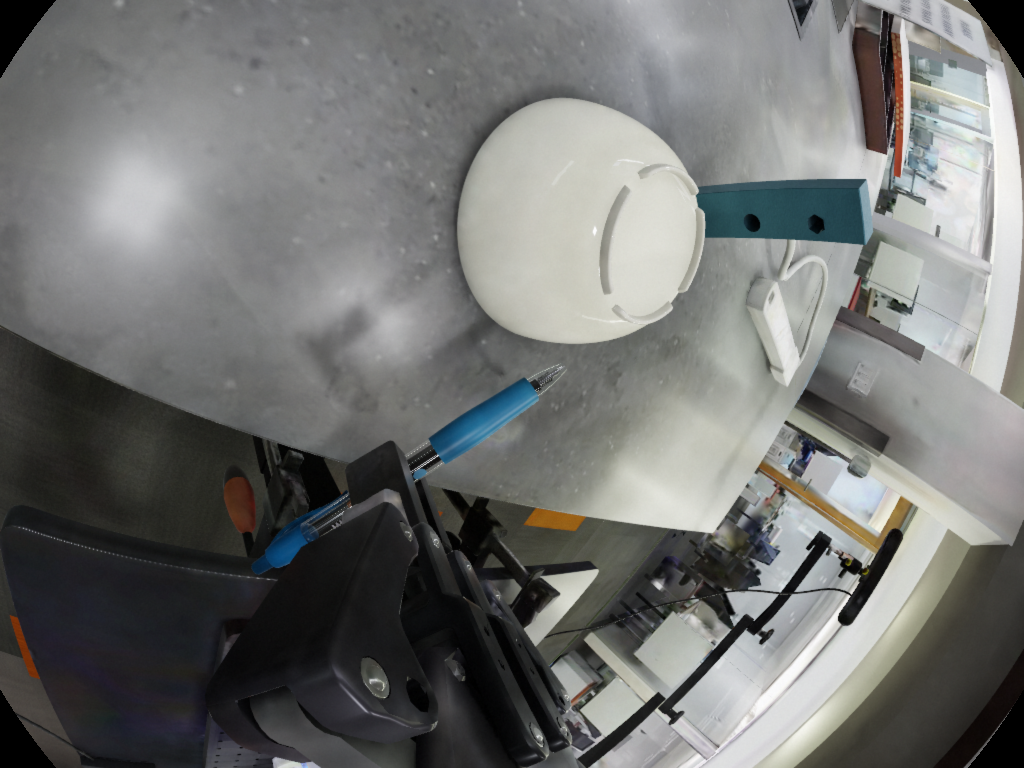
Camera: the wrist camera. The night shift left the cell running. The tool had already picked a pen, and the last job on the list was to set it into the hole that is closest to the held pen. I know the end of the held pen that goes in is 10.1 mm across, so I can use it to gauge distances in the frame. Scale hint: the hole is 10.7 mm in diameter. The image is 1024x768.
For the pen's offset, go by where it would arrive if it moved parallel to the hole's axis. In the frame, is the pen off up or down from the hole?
down

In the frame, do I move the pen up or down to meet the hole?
up

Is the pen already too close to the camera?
No

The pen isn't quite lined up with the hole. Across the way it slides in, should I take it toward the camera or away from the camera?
toward

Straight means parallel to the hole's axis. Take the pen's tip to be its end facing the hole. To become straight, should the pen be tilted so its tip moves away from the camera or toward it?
It should be tilted so its tip moves away from the camera.

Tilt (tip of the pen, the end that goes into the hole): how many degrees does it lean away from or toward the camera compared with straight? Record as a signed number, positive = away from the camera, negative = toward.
-9°

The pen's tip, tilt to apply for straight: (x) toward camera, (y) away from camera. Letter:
y
